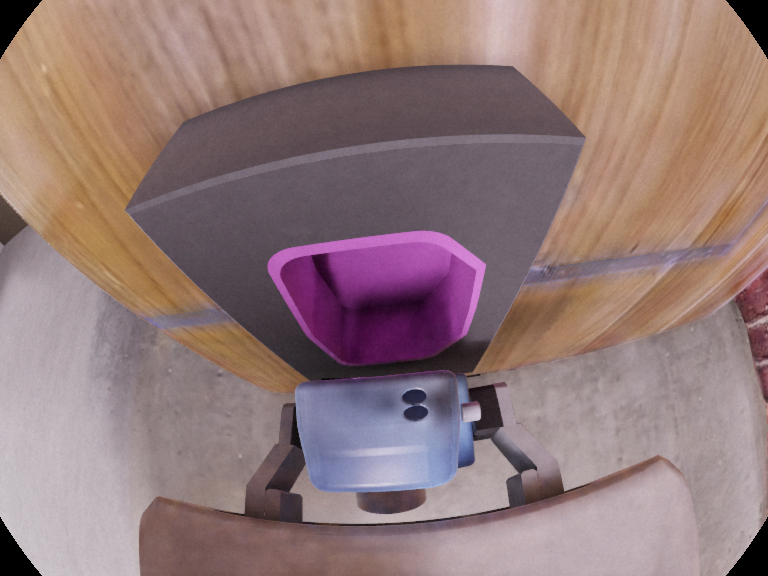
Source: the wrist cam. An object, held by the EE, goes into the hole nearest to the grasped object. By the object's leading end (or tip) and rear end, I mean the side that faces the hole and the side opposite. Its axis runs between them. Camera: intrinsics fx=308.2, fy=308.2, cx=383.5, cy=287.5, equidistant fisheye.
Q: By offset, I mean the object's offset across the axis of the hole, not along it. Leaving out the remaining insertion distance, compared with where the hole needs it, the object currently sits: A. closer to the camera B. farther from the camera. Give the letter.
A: B
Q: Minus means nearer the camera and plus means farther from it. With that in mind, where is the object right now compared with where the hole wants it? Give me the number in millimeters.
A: +16 mm
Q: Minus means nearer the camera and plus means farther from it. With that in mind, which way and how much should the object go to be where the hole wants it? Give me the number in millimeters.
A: -16 mm
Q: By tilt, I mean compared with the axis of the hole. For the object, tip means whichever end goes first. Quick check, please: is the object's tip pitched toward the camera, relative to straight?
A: Yes
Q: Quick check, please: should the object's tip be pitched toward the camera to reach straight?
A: No
